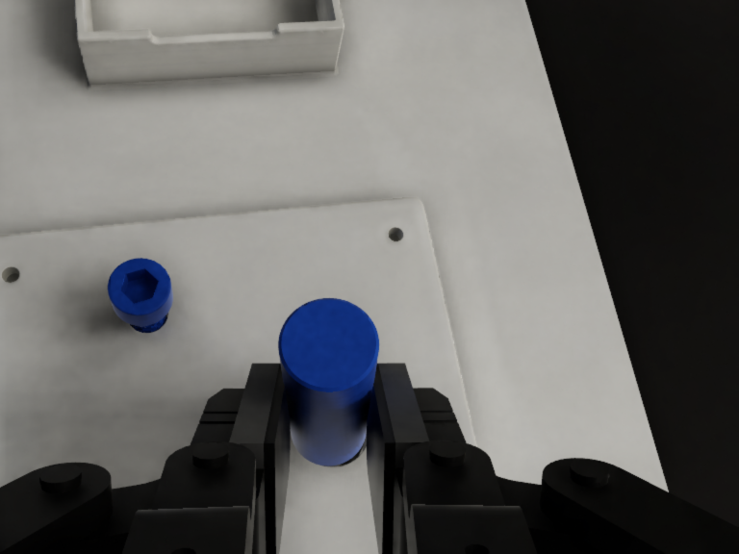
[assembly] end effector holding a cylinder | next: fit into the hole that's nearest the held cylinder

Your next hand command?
Tilt the cylinder's top 7° right and 5° down in the image, pivoting on its leading end. Move the cylinder 2.0 mm right and 2.2 mm up in the image. Then push it straight in.
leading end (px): [328, 428]
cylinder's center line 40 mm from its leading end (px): [328, 362]
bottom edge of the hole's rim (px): [331, 466]
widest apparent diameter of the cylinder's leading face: 76 px
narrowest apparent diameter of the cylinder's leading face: 73 px
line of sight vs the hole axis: 13°
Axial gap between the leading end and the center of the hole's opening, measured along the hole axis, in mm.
Can't tell exactly from nearly end-on: probably 7 to 27 mm. A side view would settle it.
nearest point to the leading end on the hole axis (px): [338, 418]
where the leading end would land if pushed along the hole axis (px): [323, 437]
